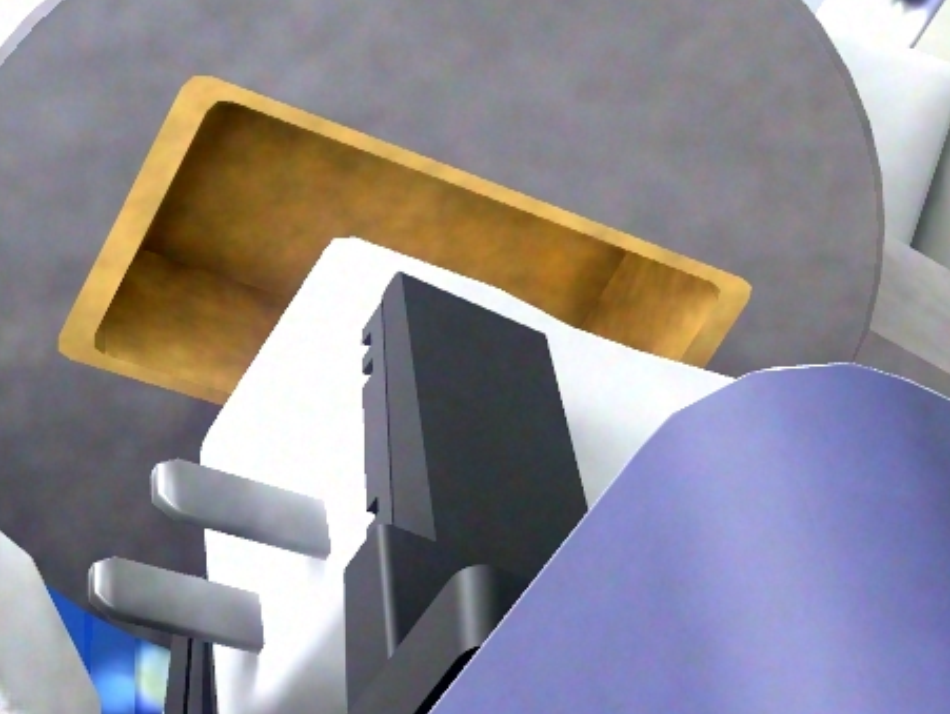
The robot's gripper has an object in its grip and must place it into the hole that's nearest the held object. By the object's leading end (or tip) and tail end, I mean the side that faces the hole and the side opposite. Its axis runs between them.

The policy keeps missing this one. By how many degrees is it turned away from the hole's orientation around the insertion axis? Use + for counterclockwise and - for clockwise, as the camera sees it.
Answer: -2°
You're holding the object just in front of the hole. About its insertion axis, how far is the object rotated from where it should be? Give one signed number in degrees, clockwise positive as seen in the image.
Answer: +2°
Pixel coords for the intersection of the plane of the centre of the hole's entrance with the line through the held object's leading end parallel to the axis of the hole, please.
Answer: (501, 361)
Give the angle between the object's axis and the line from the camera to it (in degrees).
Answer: 45
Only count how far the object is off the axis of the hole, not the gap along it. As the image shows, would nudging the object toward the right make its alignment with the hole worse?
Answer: Yes
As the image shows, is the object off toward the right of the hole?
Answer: Yes
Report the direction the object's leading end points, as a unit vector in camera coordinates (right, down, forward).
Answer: [-0.19, -0.57, 0.80]
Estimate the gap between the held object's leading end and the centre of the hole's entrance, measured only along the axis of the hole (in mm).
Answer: 11
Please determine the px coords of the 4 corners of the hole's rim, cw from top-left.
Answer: (214, 94), (727, 285), (587, 503), (86, 349)
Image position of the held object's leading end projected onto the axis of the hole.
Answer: (431, 372)
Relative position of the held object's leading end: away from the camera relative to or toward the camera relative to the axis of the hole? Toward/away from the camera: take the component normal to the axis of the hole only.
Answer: away
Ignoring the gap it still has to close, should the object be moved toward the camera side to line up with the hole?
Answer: Yes
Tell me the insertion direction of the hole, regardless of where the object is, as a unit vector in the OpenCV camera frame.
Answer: [-0.19, -0.49, 0.85]
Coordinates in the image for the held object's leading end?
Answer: (519, 418)
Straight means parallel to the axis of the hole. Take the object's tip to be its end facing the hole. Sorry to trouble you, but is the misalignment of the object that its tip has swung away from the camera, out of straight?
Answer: No
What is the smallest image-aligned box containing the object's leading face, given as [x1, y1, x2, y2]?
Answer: [195, 223, 822, 579]
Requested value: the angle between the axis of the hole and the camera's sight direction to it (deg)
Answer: 35
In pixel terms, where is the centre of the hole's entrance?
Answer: (416, 316)
